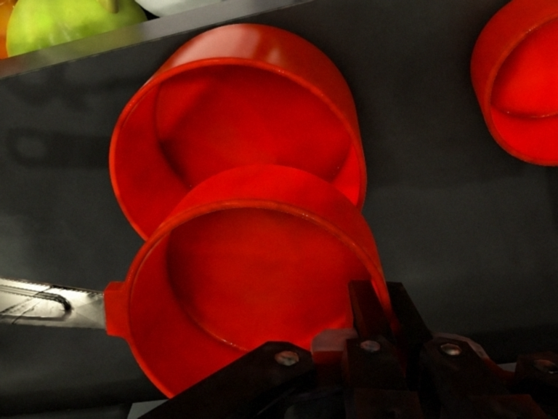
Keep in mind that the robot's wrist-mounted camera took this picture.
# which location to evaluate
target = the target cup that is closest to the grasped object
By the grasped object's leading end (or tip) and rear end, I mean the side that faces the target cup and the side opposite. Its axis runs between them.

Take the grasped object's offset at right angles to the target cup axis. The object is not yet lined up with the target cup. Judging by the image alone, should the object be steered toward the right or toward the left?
Toward the left
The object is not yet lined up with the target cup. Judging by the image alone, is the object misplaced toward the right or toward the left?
Toward the right
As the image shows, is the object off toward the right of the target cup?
Yes
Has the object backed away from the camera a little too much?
Yes
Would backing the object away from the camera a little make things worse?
Yes
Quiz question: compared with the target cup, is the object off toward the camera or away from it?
Away from it
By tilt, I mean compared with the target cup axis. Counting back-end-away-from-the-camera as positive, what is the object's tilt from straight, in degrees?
-10 degrees
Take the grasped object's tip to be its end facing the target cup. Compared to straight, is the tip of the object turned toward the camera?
No
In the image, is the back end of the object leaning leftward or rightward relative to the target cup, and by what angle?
Leftward, 3°
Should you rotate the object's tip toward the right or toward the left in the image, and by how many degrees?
Toward the left, 3°
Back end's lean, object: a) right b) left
b
